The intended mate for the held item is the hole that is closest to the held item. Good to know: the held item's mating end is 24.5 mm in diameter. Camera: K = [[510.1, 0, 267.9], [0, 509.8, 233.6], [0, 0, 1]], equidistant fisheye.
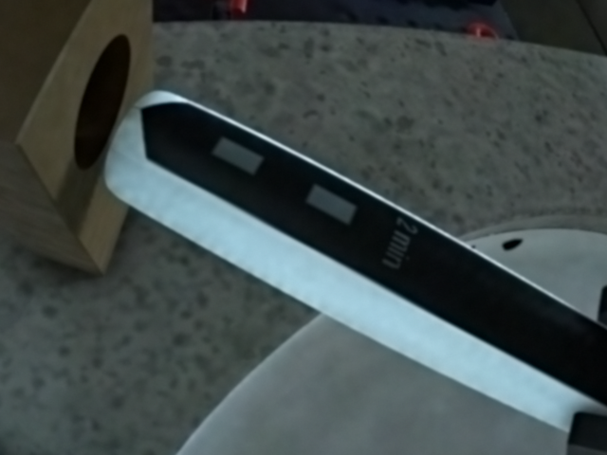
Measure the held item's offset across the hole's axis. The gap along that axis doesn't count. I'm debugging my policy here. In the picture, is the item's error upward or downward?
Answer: Downward

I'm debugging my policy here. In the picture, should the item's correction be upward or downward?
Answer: Upward

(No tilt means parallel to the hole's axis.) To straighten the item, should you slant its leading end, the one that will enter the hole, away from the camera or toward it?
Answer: toward

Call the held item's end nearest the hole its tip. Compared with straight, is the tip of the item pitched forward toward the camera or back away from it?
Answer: The tip is pitched back away from the camera.

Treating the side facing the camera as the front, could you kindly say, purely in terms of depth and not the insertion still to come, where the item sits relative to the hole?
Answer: Behind it

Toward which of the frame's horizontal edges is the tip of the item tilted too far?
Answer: Toward the top edge

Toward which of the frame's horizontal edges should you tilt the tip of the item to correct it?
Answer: Toward the bottom edge
